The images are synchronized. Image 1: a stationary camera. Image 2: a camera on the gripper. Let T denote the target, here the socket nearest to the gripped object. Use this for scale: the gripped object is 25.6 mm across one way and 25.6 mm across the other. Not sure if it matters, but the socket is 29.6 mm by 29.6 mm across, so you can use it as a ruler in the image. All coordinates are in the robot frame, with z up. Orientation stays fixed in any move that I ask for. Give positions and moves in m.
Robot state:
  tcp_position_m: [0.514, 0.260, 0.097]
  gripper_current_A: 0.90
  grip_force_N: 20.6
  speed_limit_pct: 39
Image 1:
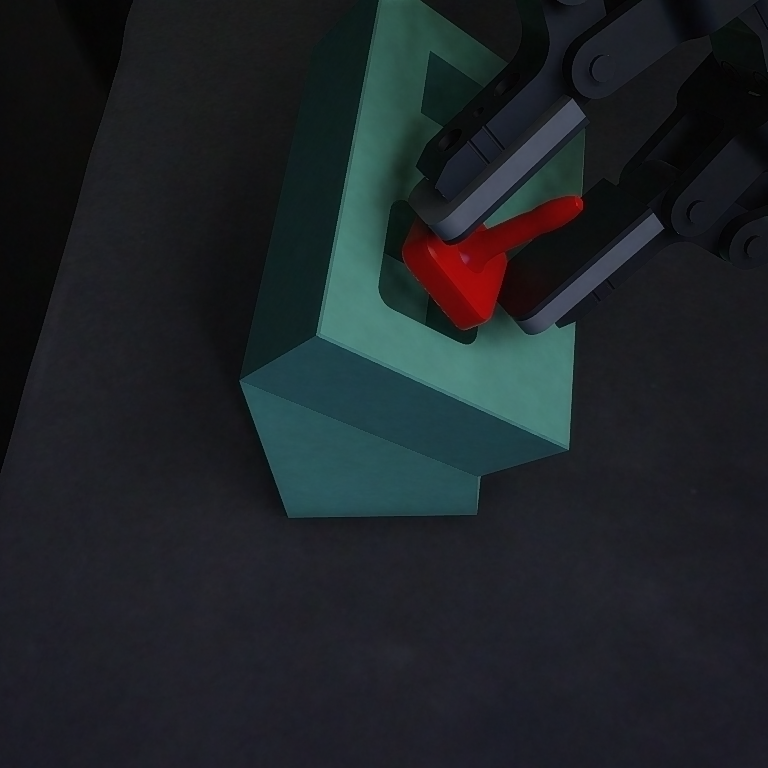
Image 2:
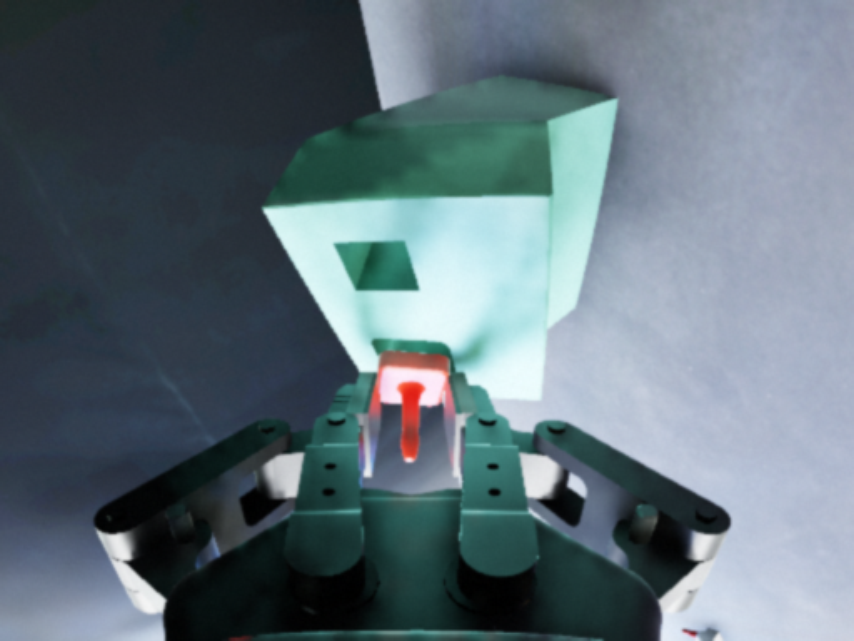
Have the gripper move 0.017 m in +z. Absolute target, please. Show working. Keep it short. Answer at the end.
Now at [0.514, 0.260, 0.097]
Move by [0.000, 0.000, 0.017]
x: 0.514 + 0.000 = 0.514
y: 0.260 + 0.000 = 0.260
z: 0.097 + 0.017 = 0.114
Answer: [0.514, 0.260, 0.114]
